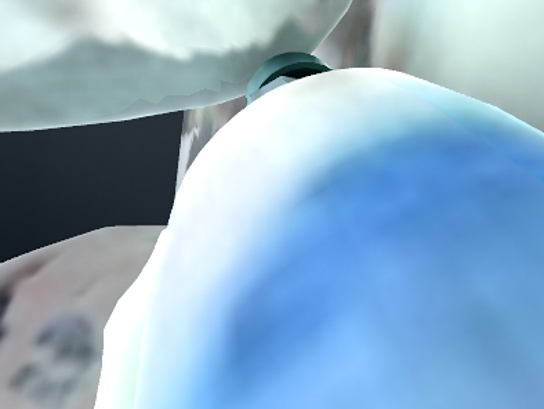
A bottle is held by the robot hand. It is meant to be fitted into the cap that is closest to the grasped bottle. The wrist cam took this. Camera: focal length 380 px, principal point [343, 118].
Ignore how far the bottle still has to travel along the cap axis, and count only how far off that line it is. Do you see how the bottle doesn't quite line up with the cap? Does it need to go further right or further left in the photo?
It needs to go further right.
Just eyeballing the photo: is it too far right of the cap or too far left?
It's too far left.
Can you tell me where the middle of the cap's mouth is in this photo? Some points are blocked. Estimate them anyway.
[303, 112]
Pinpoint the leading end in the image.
[287, 118]
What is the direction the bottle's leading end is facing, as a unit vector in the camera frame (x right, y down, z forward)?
[-0.35, -0.40, 0.85]
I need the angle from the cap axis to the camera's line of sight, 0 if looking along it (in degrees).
28
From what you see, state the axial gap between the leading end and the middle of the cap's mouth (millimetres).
3.0
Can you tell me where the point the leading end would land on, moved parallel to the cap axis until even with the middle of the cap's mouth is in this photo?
[284, 114]
